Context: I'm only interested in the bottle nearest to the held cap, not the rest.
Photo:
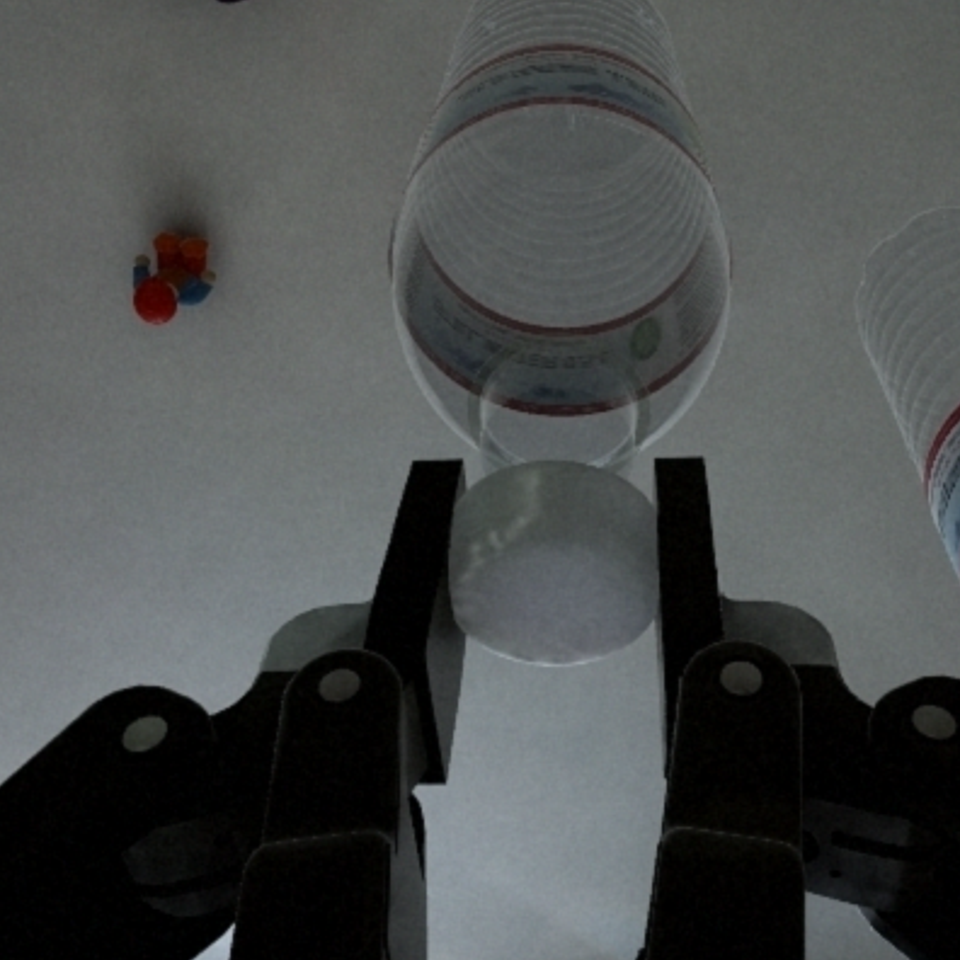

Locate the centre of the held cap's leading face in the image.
(555, 535)
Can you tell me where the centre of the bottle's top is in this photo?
(557, 453)
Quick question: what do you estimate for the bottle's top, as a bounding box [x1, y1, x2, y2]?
[480, 387, 635, 514]
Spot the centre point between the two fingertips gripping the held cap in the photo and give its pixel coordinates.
(558, 510)
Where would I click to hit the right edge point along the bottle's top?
(635, 456)
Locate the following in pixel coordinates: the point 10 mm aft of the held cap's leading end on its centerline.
(552, 593)
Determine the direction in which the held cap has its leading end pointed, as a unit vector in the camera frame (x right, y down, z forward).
[0.00, -0.64, 0.77]
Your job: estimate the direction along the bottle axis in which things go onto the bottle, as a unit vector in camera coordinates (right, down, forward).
[-0.01, -0.53, 0.85]
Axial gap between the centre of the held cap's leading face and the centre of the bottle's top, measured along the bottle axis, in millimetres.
15.4 mm
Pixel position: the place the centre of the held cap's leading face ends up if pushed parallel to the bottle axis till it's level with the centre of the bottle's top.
(558, 468)
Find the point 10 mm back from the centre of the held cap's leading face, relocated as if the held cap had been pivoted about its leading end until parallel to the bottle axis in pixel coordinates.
(553, 586)
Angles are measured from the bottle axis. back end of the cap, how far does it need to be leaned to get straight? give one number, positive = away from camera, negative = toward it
-7°
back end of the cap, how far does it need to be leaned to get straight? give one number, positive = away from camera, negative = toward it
-7°
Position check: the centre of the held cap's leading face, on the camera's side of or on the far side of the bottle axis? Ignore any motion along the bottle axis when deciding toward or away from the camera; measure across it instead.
far side
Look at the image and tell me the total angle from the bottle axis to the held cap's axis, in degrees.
7 deg
